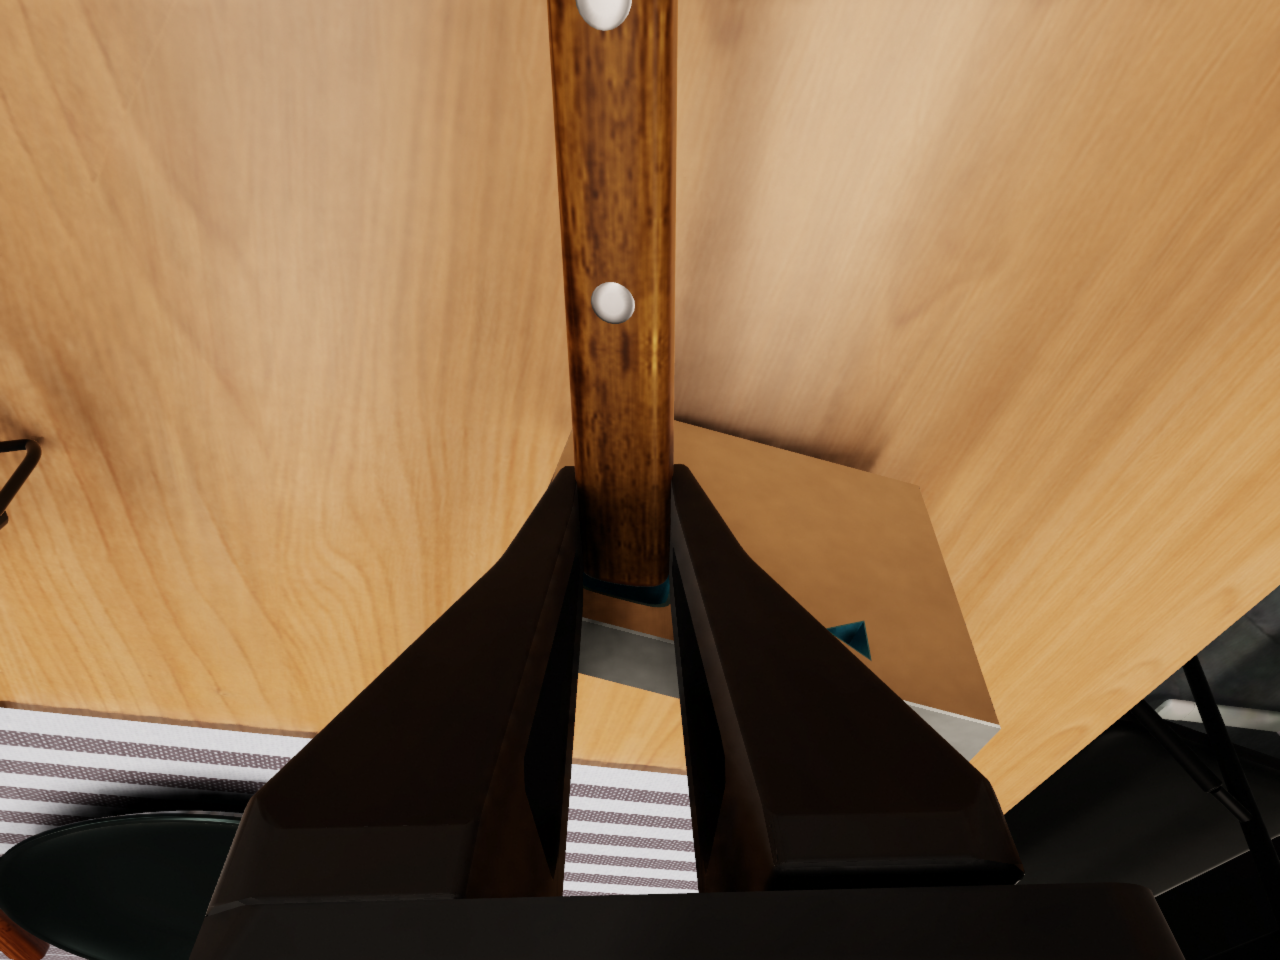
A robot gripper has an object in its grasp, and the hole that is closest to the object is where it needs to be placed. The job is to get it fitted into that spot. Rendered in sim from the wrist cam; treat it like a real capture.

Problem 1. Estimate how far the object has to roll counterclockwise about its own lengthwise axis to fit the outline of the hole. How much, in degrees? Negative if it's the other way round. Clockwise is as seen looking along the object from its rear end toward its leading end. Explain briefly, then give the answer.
Across its leading end, its midline runs from (591, 568) to (663, 578)
Matched to the hole, that would run from (590, 570) to (664, 577)
So it's rolled about 3° clockwise
So: 3
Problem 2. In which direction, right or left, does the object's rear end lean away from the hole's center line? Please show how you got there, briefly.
Leading end at (627, 573)
50 mm back along its center line: (620, 334)
If it were straight, that would be at (698, 340)
The difference has a component of 75.5 px left
At about 6.81 px/mm, that's 75.5 / 6.81 = 11.1 mm
Its rear end leans asin(11.1 / 50) = 13° that way, so its leading end points right
So: Left
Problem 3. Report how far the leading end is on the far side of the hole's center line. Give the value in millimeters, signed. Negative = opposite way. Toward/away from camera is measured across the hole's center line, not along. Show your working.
Leading end at (627, 573), hole at (624, 576)
Gap along the axis ≈ 2.7 mm
Pushed straight in, it lands at (624, 583)
Its miss has a component of 6.4 px toward the camera
Scale that way ≈ 3.66 px/mm
Offset = 6.4 / 3.66 = 1.7 mm
So: -1.7
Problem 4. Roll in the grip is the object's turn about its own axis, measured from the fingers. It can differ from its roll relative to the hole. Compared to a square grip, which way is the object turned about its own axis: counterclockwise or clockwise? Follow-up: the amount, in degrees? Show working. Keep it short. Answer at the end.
Across its leading end, its midline runs from (591, 568) to (663, 578)
Square in the fingers, that would run from (590, 574) to (664, 572)
So it's rolled about 12° clockwise
So: Clockwise, 12°
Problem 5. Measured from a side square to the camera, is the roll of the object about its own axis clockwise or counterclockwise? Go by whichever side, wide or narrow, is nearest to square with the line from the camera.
Clockwise
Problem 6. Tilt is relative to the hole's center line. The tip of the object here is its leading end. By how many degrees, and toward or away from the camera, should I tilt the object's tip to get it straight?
3 degrees, toward the camera.
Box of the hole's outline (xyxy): [577, 550, 670, 604]
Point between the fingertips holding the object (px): (624, 490)
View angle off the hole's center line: 45°
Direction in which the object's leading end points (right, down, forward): [0.01, 0.78, 0.62]
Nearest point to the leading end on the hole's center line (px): (627, 567)
